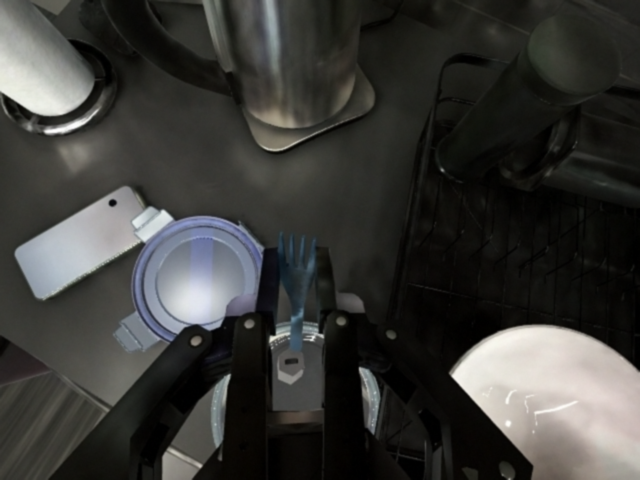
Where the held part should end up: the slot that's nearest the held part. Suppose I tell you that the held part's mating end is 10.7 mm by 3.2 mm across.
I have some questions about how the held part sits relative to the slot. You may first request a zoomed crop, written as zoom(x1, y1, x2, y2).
zoom(250, 320, 350, 420)
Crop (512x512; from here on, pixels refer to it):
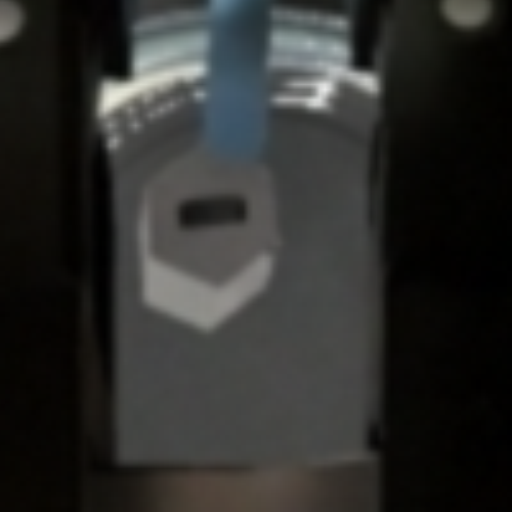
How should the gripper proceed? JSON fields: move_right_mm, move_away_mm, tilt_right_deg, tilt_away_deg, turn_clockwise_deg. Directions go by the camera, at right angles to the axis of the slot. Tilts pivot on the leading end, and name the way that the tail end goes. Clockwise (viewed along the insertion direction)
{"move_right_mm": -1.6, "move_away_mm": -3.6, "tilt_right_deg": 4, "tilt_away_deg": 2, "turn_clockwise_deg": -17}
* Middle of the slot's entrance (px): [212, 211]
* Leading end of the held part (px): [234, 153]
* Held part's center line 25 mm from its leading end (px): [235, 106]
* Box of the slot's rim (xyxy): [178, 195, 246, 228]
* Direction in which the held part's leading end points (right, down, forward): [-0.07, 0.60, 0.79]
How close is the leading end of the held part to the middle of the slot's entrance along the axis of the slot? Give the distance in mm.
Unclear from this far: probably 0 to 31 mm. A closer look would settle it.
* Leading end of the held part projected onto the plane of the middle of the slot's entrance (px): [225, 193]
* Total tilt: 4°
